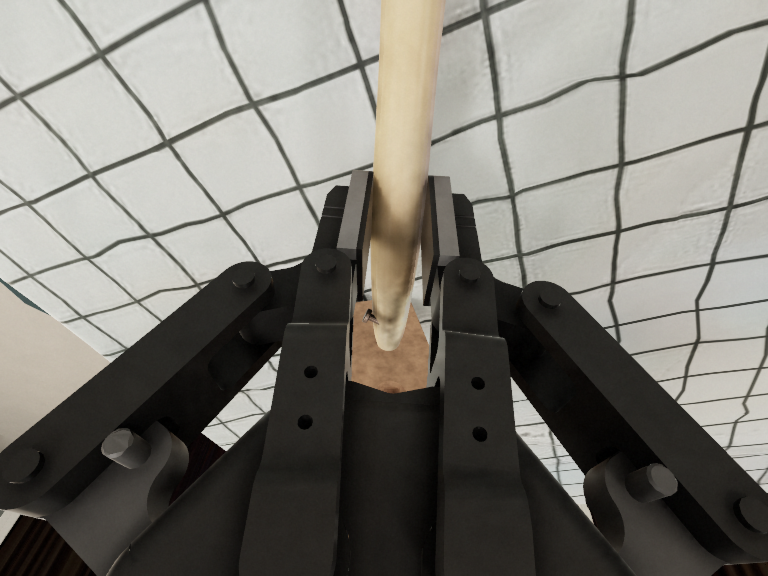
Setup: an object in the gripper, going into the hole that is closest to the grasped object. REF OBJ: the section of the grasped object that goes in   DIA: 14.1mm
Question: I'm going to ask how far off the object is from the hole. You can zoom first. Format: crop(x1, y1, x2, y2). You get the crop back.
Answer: crop(240, 220, 470, 450)
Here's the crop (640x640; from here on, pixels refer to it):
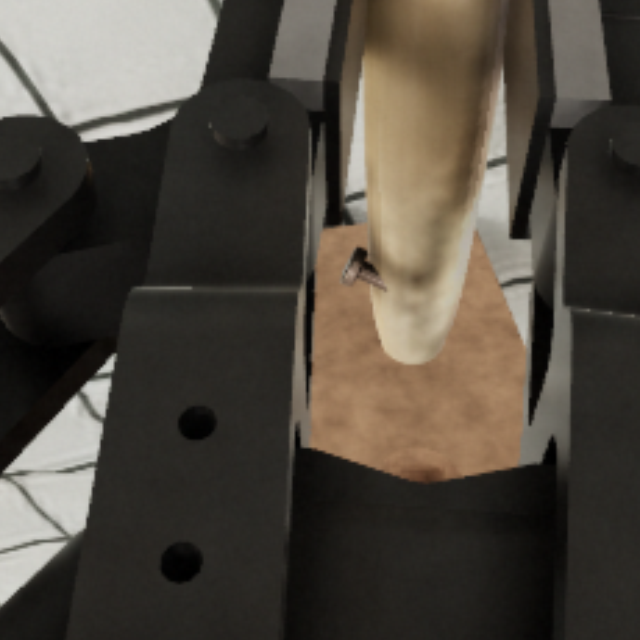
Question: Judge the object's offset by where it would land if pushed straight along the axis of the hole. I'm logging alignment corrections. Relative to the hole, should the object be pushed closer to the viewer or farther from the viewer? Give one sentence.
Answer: It should be pushed closer to the viewer.
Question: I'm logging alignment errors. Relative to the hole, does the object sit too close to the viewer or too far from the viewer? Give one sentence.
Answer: It sits too far from the viewer.
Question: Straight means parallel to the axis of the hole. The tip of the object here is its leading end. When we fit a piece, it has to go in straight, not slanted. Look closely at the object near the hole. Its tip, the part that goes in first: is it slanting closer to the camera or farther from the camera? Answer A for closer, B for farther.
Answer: A
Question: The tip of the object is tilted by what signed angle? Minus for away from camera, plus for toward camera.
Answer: +3.8°
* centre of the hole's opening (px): [416, 489]
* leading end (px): [412, 340]
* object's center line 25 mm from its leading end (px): [420, 224]
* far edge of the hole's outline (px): [420, 447]
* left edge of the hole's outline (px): [367, 483]
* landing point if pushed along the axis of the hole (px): [401, 445]
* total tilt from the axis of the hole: 3.9°
